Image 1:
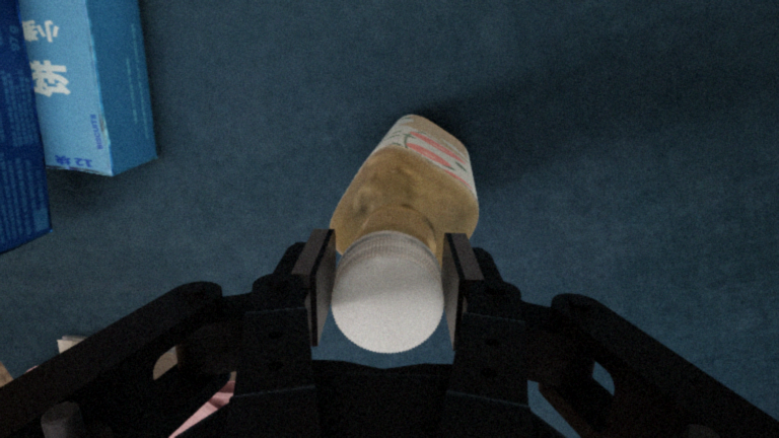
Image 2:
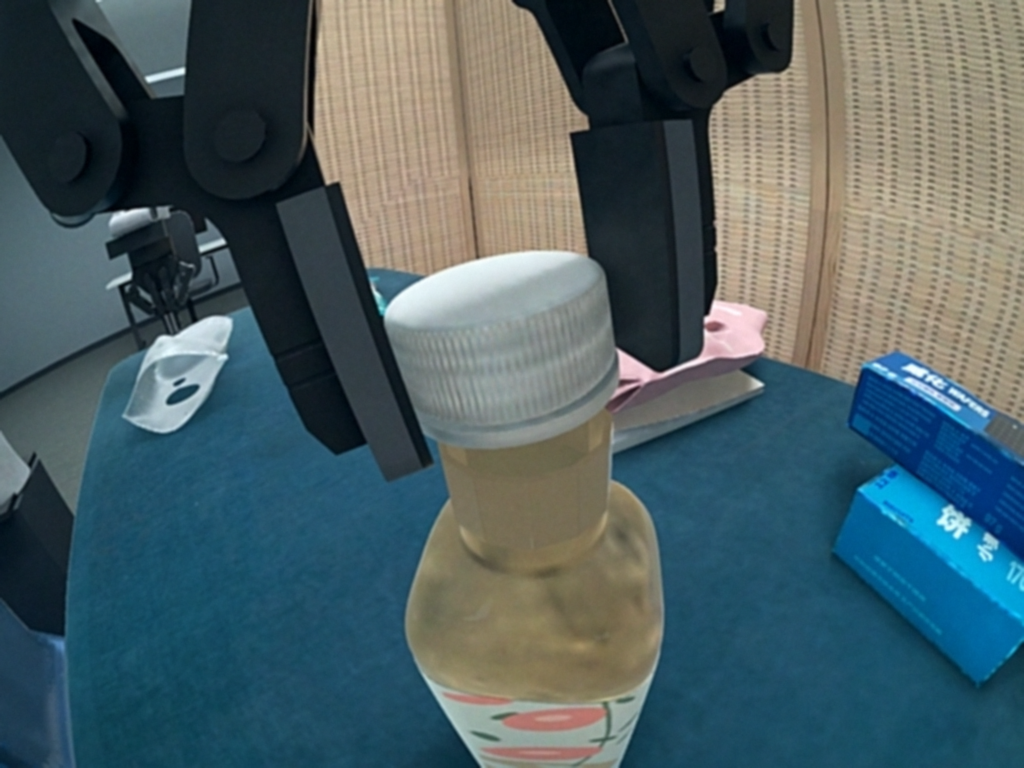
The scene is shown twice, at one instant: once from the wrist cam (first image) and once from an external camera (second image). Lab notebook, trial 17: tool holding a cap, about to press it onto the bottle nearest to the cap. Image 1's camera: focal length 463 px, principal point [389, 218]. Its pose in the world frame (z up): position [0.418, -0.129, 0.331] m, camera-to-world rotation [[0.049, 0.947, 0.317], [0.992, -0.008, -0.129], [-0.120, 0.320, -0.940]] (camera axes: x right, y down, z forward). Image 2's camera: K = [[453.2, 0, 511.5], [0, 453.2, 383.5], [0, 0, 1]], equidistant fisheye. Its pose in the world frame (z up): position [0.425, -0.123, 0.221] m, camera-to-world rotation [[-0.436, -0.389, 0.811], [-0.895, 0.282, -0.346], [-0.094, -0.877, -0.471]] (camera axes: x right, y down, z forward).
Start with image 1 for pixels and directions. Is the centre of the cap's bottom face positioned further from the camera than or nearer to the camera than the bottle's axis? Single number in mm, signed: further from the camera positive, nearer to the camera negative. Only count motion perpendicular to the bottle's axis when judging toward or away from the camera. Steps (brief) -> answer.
Image 1: leading end at [388, 280], bottle at [390, 263]
Image 2: leading end at [513, 381], bottle at [523, 424]
Let g be the gap along the axis, d the offset away from image 1's camera, and s the offset to the right in image 1
s ≈ 0.7 mm
In image 1 it looks 5.9 mm out along the axis: 0.42 g + 0.91 d = 5.9
In image 2 it looks 7.9 mm out along the axis: 0.83 g + 0.55 d - 0.07 s = 7.9
Solving: g = 7.6 mm, d = 3.0 mm
So: 3.0
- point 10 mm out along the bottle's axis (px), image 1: [387, 275]
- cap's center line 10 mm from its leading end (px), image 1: [387, 293]
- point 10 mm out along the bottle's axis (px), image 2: [518, 375]
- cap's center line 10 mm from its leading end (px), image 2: [501, 330]
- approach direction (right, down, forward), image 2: [0.09, 0.88, 0.47]
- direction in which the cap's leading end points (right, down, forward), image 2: [0.19, 0.85, 0.50]
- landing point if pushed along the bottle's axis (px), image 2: [516, 416]
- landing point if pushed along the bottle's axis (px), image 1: [390, 271]

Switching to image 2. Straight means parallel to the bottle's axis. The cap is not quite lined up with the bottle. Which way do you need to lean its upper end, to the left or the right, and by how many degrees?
To the right, 6°

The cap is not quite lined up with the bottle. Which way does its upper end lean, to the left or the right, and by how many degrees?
To the left, 6°
